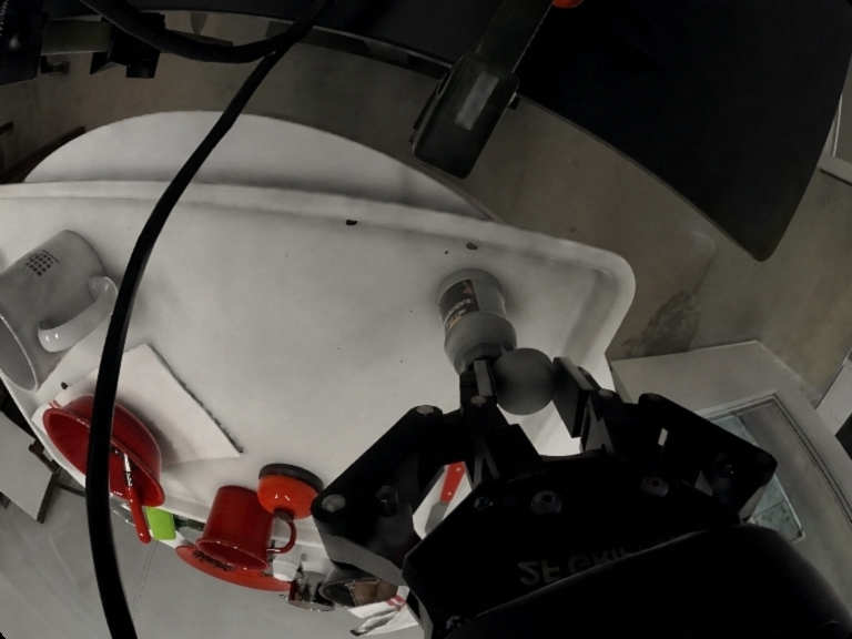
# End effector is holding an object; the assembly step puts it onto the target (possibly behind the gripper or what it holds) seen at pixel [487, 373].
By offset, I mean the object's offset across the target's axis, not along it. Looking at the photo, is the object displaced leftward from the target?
No
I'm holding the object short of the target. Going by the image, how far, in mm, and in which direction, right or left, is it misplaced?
14.7 mm, right
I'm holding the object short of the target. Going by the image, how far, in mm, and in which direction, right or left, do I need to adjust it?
14.7 mm, left
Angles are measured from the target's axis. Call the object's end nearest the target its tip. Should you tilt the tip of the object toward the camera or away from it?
toward
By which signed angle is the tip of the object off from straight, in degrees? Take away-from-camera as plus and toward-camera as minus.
+13.0°
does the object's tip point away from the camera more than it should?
yes
